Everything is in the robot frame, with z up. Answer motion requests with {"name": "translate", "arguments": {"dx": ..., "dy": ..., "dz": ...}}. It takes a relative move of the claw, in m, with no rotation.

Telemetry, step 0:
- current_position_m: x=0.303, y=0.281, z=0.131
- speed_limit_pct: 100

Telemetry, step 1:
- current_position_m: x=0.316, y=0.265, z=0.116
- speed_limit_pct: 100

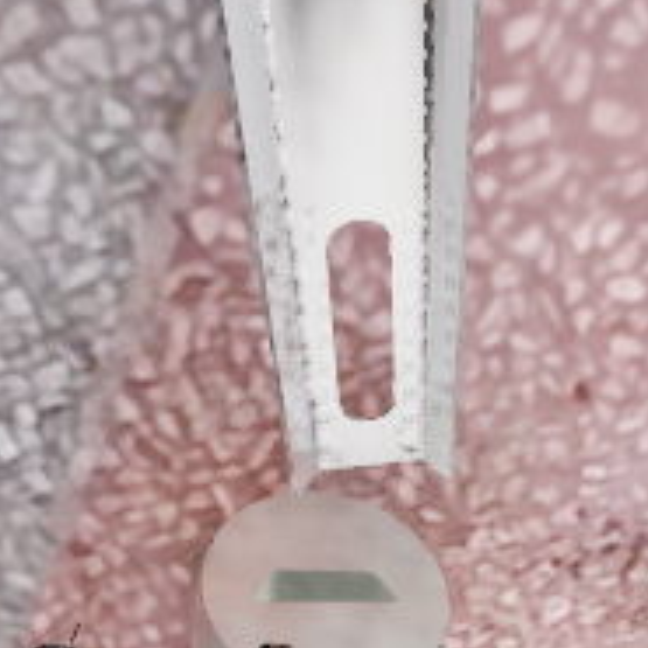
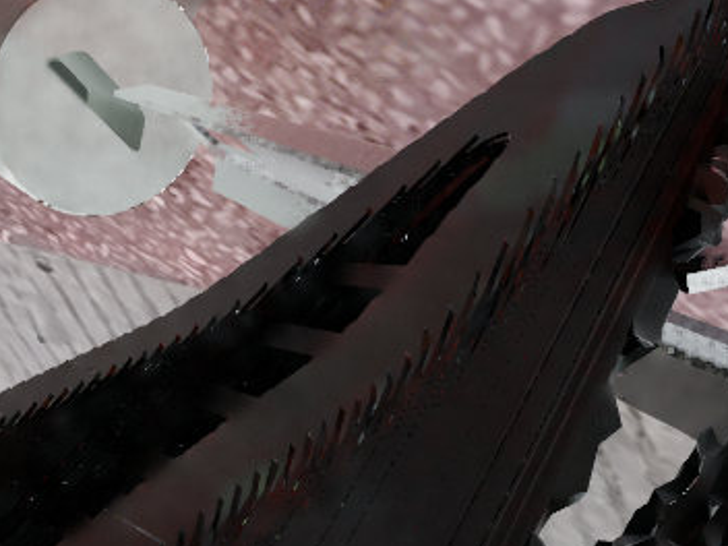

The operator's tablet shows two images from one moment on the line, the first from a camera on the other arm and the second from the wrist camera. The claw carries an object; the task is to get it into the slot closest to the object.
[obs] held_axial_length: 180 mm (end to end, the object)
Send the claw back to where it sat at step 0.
{"name": "translate", "arguments": {"dx": -0.013, "dy": 0.016, "dz": 0.015}}
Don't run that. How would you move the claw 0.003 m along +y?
{"name": "translate", "arguments": {"dx": 0.000, "dy": 0.003, "dz": 0.000}}
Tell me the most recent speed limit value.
100%
